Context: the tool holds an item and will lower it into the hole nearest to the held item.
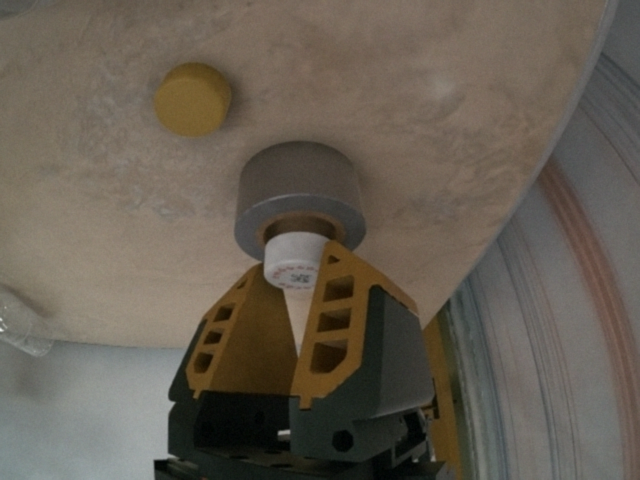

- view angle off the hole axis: 57.8°
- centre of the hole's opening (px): (300, 237)
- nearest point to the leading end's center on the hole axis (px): (301, 255)
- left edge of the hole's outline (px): (263, 239)
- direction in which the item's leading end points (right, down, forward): [0.00, -0.85, 0.52]
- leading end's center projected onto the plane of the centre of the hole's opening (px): (300, 233)
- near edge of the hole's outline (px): (299, 215)
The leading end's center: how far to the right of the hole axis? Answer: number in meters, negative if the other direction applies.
0.0000
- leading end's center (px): (301, 250)
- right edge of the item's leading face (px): (336, 251)
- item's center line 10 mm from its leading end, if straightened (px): (302, 272)
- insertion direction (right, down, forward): [-0.07, -0.85, 0.52]
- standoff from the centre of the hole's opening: 0.0089 m
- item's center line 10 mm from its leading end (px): (300, 272)
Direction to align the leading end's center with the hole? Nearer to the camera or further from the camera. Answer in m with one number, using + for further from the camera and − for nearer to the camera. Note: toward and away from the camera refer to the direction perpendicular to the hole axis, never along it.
+0.0036
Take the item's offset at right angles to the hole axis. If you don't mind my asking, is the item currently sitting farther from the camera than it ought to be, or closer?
closer
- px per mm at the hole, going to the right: 2.2
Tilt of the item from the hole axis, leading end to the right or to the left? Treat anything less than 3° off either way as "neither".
right
